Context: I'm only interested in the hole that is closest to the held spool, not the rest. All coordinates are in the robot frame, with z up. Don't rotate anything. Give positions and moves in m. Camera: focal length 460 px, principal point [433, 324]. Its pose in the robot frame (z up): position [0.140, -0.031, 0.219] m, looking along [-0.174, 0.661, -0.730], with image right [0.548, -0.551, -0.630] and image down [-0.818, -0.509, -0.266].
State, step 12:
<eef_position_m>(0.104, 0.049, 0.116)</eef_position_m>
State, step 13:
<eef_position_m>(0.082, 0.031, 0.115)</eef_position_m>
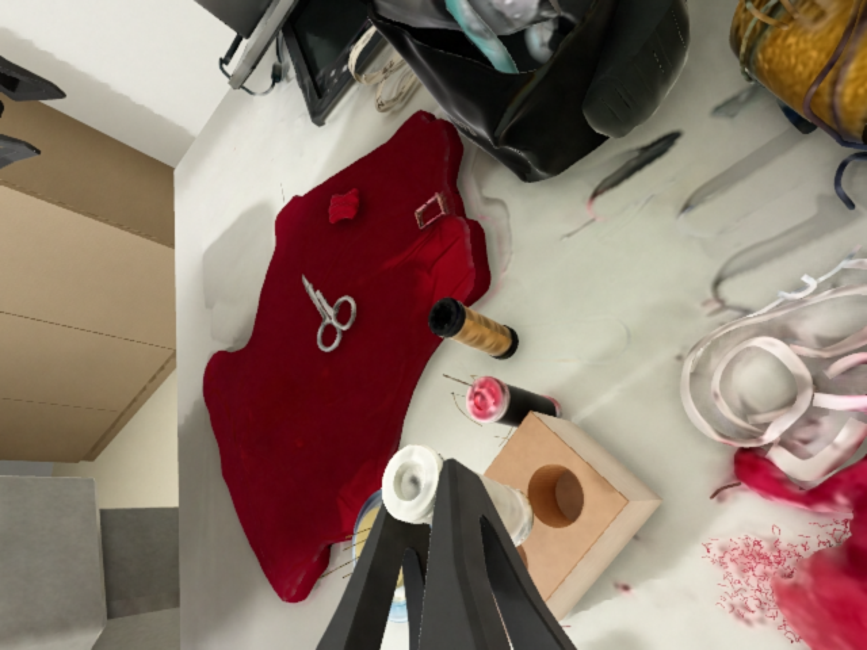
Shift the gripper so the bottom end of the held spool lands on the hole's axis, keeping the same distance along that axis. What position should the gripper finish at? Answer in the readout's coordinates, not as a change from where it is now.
(0.091, 0.032, 0.115)
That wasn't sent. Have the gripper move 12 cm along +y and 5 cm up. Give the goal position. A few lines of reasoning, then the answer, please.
Now at (0.082, 0.031, 0.115)
Move by (0.000, 0.120, 0.050)
x: 0.082 + 0.000 = 0.082
y: 0.031 + 0.120 = 0.151
z: 0.115 + 0.050 = 0.165
Answer: (0.082, 0.151, 0.165)
